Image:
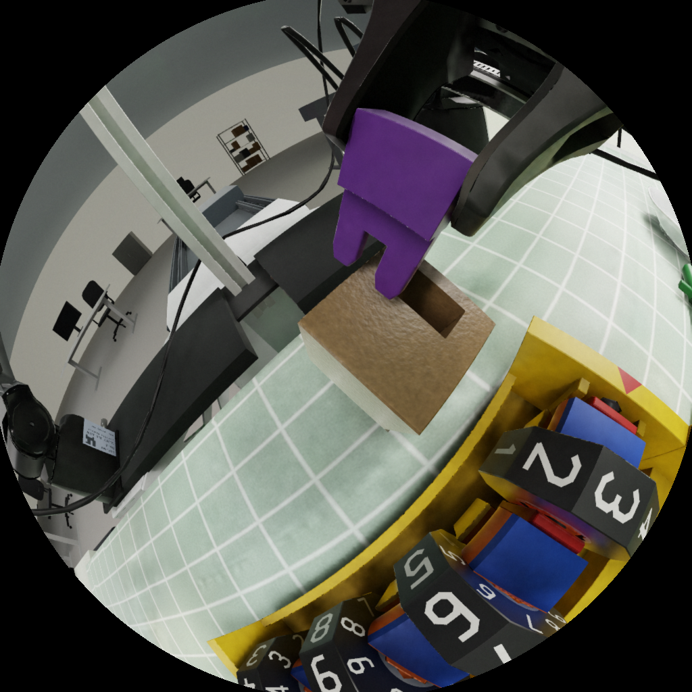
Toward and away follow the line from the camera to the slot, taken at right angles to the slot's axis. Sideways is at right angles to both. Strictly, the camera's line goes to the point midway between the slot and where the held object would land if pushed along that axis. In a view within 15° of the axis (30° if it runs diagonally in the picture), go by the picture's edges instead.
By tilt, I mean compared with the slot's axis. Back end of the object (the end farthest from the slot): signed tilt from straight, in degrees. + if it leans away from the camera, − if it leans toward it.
12°

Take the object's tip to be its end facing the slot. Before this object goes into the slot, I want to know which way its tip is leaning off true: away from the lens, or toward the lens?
Toward the lens

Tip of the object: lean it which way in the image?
Right

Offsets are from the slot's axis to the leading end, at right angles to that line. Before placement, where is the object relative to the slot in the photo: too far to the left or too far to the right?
It's too far to the left.

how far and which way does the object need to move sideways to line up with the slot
20.0 mm right

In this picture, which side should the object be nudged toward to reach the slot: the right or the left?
It should be nudged toward the right.
